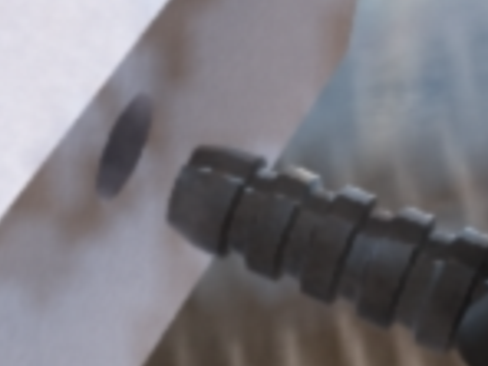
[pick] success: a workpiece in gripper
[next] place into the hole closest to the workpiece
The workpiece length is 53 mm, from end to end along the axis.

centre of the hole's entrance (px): [125, 147]
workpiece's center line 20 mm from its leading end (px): [423, 279]
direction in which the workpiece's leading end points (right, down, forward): [-0.84, -0.38, 0.39]
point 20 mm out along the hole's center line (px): [346, 236]
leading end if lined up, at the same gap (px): [201, 178]
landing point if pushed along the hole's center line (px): [104, 152]
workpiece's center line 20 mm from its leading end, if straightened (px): [422, 282]
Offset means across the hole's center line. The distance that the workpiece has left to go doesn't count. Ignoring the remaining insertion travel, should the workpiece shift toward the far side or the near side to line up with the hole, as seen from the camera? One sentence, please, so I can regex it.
It should shift toward the far side.
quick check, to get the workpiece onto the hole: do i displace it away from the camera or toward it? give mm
away from the camera, 4 mm
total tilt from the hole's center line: 0.7 degrees
